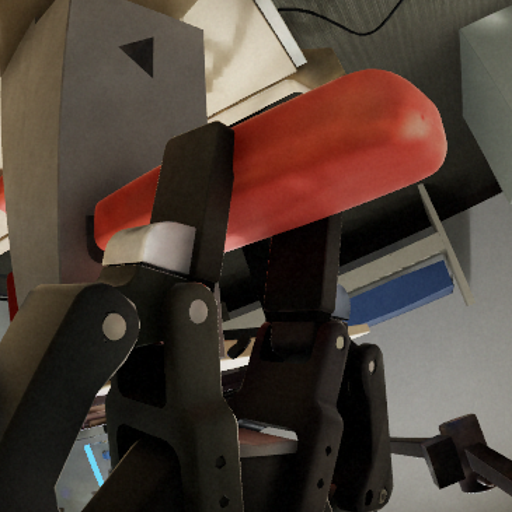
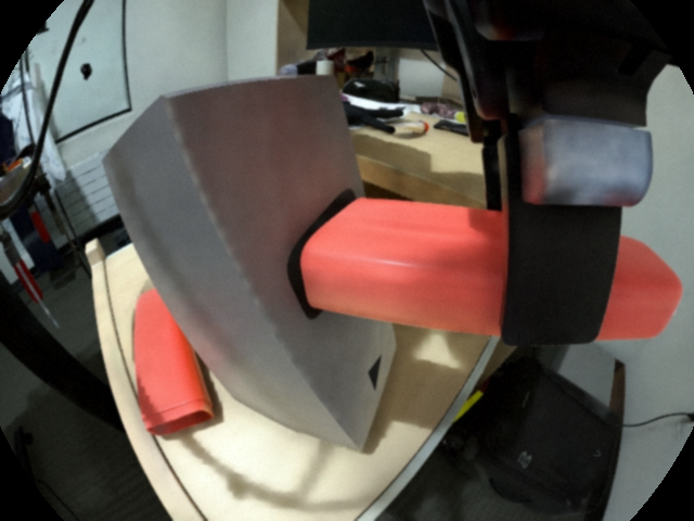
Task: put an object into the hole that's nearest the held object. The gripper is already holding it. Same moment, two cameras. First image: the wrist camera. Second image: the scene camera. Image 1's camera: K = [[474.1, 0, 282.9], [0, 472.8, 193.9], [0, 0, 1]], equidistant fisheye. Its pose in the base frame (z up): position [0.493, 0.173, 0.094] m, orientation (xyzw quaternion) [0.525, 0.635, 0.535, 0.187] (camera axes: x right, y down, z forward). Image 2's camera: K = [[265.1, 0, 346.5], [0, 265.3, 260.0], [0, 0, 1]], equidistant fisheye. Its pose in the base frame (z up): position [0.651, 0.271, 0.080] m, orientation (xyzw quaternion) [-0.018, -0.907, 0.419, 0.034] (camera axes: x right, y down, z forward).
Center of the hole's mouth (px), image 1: (144, 234)
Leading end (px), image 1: (147, 234)
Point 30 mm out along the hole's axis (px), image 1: (197, 222)
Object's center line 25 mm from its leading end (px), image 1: (191, 214)
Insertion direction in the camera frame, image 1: [-0.76, 0.19, 0.62]
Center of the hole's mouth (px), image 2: (334, 244)
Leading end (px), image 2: (340, 243)
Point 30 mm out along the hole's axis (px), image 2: (438, 243)
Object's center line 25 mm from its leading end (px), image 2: (426, 253)
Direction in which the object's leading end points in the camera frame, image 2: [-0.93, -0.12, 0.36]
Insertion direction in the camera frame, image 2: [-0.91, -0.01, 0.42]
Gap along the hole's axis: 2 mm
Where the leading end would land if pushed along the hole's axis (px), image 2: (334, 243)
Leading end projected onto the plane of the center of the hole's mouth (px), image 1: (144, 235)
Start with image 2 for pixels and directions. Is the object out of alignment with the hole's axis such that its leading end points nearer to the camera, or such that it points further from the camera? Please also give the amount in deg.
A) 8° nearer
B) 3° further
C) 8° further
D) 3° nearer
D
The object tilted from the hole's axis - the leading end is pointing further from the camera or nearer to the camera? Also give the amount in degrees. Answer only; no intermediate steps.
3° nearer
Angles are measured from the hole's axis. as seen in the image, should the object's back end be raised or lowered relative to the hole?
it should be raised.
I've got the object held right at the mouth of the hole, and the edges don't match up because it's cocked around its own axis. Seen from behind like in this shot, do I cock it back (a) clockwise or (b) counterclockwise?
b
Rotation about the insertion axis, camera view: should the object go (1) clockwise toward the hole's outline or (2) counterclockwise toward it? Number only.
2
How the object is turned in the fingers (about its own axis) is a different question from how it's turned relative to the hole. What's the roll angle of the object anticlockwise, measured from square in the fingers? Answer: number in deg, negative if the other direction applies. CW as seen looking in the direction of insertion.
7
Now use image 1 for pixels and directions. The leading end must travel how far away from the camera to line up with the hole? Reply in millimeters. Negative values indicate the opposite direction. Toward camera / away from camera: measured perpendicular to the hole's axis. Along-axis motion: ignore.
0
